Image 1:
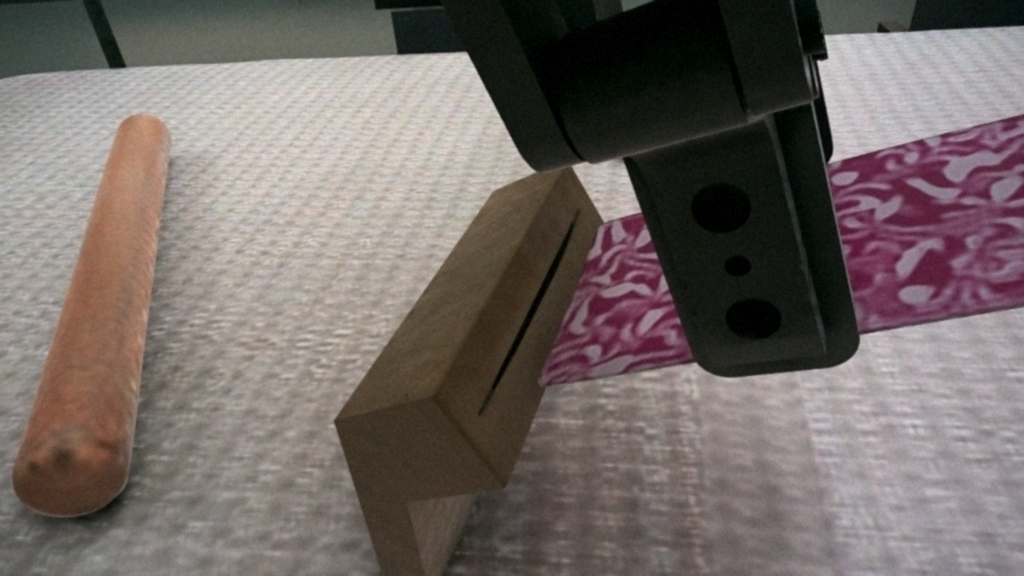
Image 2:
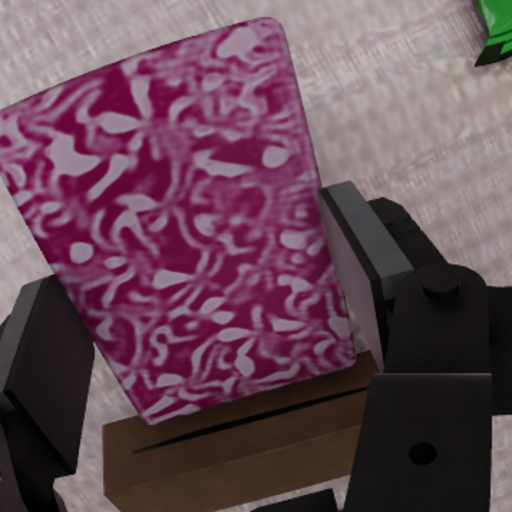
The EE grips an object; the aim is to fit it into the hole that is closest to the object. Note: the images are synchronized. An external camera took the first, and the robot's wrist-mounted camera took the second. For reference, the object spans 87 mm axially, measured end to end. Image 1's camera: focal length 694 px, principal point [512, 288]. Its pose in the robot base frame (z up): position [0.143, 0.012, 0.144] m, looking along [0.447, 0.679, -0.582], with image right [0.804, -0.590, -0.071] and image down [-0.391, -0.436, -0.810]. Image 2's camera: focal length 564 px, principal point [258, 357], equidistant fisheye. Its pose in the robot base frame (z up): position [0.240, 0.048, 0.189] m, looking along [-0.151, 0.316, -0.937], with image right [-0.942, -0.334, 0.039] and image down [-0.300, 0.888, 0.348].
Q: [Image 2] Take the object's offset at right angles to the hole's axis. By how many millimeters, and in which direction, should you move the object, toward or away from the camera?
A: 2.4 mm toward the camera
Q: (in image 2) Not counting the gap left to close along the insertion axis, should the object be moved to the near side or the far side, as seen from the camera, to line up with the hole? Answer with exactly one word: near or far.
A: near
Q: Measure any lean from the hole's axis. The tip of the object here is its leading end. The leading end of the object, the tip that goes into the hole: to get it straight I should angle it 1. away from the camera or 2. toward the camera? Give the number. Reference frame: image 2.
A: 1
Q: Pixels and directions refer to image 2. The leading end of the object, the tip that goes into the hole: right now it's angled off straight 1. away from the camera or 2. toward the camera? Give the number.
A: 2
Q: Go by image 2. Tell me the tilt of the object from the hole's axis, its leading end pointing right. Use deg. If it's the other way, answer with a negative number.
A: 1
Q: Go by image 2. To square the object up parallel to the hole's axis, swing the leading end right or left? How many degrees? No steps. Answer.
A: left, 1 degree
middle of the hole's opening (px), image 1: [540, 296]
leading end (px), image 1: [571, 296]
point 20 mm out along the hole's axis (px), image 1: [623, 269]
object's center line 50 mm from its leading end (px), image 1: [829, 238]
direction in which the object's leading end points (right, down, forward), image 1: [-0.85, 0.20, 0.48]
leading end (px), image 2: [250, 396]
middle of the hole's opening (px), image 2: [259, 416]
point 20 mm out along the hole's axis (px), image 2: [241, 370]
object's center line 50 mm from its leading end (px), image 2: [185, 233]
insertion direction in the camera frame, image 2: [0.21, 0.63, 0.75]
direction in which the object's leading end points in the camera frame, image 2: [0.25, 0.69, 0.68]
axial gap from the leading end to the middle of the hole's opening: 6.3 mm
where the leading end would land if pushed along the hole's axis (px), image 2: [256, 409]
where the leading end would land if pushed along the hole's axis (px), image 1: [546, 303]
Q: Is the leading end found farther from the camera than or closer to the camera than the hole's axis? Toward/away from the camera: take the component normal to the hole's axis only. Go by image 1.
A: farther
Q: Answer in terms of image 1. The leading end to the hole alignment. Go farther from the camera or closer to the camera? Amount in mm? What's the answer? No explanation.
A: closer, 1.5 mm
